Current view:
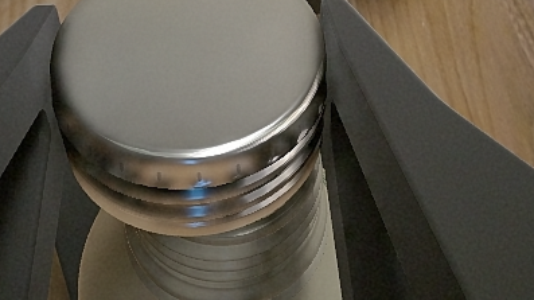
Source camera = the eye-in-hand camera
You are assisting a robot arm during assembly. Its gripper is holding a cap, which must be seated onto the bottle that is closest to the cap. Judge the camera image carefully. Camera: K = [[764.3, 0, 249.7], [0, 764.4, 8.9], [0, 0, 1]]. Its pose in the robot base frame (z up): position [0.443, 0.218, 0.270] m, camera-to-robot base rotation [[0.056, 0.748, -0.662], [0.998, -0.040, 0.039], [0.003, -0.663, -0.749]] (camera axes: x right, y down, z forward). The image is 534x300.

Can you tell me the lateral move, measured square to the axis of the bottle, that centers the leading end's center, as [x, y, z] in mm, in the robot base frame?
[-4.7, 3.9, 0.0]
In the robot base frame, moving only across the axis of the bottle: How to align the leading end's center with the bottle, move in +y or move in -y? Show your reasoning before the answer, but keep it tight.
Move right ≈ 4.1 mm, along [-0.04, 1.00, 0.00]
Move away from the camera ≈ 4.6 mm, along [-1.00, -0.04, 0.00]
y: 4.1 × 1.0 + 4.6 × -0.04 = 3.9 mm
Final answer: +y
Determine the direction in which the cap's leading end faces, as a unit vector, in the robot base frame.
[0.06, 0.00, -1.00]
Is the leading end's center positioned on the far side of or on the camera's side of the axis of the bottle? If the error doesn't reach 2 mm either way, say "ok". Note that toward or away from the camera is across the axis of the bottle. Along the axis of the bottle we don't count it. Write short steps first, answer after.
Leading end at [195, 118], bottle at [223, 146]
Gap along the axis ≈ 16.2 mm
Pushed straight on, it lands at [200, 172]
Its miss has a component of 24.0 px towards the camera
Scale that way ≈ 5.22 px/mm
Offset = 24.0 / 5.22 = 4.6 mm
Final answer: Camera's side
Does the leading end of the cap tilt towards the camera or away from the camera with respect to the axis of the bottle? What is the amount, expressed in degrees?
3° towards
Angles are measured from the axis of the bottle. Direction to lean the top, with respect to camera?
Toward the camera.
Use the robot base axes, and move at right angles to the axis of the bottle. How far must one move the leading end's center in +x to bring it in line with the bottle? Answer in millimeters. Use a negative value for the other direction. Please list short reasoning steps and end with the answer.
Move right ≈ 4.1 mm, along [-0.04, 1.00, 0.00]
Move away from the camera ≈ 4.6 mm, along [-1.00, -0.04, 0.00]
x: 4.1 × -0.04 + 4.6 × -1.0 = -4.8 mm
Final answer: -4.8
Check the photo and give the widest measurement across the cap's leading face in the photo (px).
260
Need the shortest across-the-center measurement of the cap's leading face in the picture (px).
209
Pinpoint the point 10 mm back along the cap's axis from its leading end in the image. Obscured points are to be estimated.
[191, 75]
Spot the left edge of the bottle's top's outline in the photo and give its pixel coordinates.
[124, 154]
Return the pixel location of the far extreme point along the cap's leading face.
[190, 25]
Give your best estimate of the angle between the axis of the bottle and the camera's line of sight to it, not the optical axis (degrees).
31
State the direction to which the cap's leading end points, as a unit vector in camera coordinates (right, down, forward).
[0.00, 0.70, 0.71]
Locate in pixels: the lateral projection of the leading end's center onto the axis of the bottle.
[220, 91]
